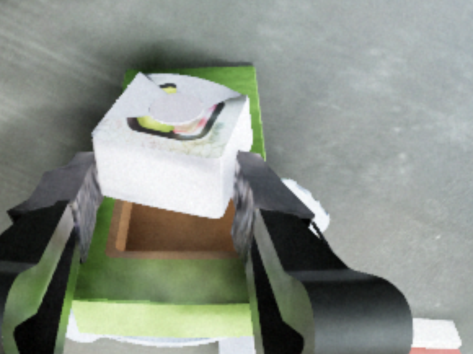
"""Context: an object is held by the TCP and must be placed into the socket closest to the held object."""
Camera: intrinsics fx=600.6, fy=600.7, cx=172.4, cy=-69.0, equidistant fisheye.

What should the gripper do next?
Twist the object 16° counterclockwise, as seen from its back end. Then guide it straight in.
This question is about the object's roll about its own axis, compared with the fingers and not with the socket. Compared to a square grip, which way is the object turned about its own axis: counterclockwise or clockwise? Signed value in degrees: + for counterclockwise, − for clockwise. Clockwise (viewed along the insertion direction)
-19
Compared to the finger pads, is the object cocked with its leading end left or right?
Right
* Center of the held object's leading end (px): [180, 167]
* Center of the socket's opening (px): [182, 206]
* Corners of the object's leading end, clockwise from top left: [147, 122], [254, 138], [221, 220], [98, 195]
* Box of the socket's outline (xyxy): [114, 165, 245, 250]
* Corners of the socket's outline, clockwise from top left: [130, 166], [241, 165], [245, 250], [114, 250]
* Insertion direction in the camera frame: [0.06, 0.95, 0.31]
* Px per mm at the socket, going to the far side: 2.1
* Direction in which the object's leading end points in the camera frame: [0.06, 0.95, 0.30]
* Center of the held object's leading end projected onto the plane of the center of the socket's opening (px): [183, 205]
